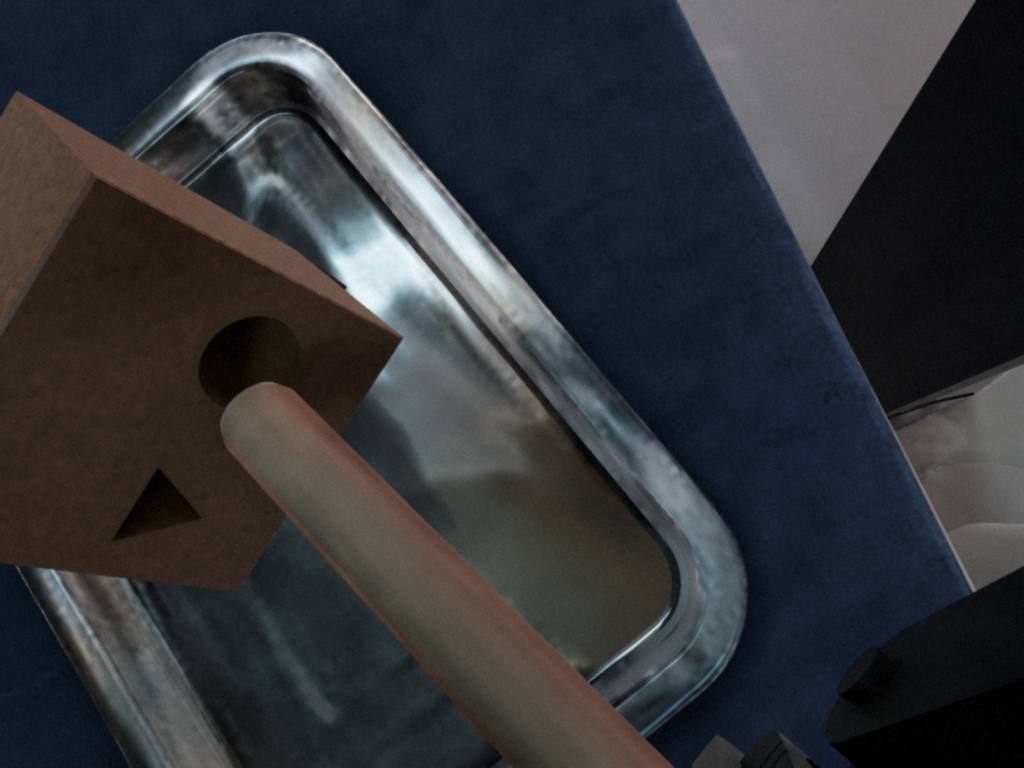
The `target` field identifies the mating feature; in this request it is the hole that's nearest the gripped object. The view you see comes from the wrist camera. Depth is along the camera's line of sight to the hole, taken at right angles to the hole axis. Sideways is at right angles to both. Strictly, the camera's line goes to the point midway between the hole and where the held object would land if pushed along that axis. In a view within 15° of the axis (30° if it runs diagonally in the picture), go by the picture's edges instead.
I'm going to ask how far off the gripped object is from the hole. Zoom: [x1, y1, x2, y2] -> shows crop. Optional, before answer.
[90, 140, 520, 570]
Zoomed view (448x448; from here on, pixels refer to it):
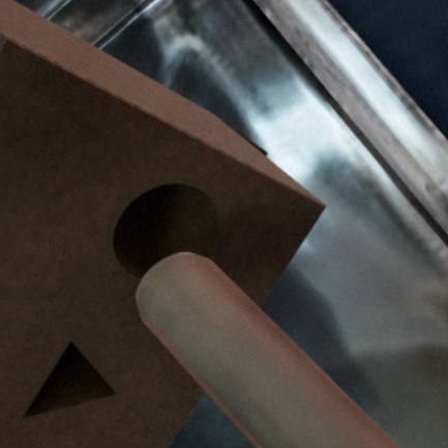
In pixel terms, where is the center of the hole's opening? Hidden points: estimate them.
(168, 233)
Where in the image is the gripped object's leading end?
(164, 276)
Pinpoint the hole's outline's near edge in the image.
(137, 196)
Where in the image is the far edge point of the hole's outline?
(195, 266)
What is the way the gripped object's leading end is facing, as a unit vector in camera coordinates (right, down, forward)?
[-0.70, -0.57, 0.43]
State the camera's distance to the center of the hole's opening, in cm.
17.0 cm
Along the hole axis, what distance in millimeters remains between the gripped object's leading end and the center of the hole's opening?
17.4 mm
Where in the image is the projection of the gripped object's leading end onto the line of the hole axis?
(206, 275)
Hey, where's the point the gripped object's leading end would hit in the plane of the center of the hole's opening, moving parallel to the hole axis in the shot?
(127, 232)
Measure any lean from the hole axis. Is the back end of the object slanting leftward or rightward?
It slants rightward.
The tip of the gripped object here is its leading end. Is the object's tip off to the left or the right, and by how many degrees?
The left, 3°
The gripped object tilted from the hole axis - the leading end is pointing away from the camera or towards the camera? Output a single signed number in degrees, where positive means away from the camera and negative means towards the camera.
-14
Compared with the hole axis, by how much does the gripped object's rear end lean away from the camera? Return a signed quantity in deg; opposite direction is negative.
14
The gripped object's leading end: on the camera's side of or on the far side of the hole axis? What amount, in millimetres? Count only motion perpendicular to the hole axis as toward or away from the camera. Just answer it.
5.9 mm to the camera's side
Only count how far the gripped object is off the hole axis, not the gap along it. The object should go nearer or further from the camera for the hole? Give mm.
Further, 5.9 mm.
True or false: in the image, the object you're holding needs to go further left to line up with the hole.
False
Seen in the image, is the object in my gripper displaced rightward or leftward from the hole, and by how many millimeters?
Leftward, 5.7 mm
